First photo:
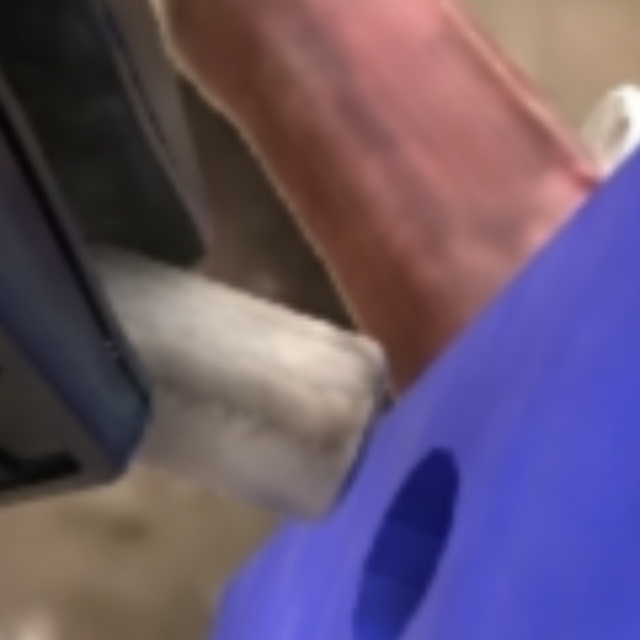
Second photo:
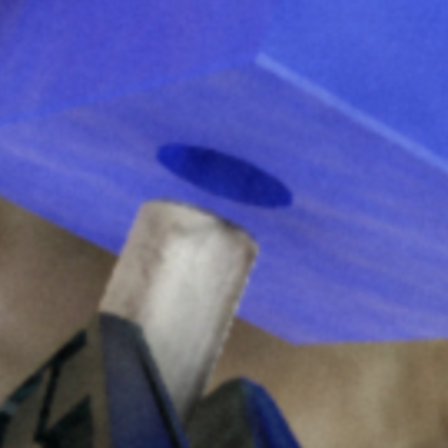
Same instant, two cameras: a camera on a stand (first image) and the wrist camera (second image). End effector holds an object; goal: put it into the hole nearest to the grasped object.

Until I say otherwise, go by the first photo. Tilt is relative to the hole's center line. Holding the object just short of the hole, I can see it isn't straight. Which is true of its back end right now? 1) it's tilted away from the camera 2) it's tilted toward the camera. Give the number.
1

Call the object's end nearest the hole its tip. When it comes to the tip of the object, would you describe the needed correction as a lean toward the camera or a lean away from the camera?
Away

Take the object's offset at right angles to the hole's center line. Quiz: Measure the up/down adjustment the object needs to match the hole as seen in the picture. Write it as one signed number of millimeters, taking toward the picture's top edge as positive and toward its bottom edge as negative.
-4.4 mm

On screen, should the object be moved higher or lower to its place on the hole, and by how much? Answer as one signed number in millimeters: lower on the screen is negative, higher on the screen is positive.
-4.4 mm

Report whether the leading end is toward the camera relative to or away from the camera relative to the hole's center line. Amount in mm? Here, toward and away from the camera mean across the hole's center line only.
Toward, 2.2 mm

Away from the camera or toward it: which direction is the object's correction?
Away from the camera.
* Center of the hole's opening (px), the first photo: (403, 552)
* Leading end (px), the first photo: (352, 438)
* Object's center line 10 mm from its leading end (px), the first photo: (166, 370)
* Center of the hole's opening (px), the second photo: (224, 176)
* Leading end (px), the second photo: (203, 220)
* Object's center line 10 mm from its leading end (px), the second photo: (156, 340)
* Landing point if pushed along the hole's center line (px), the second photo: (226, 158)
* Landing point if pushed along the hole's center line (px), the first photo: (447, 478)
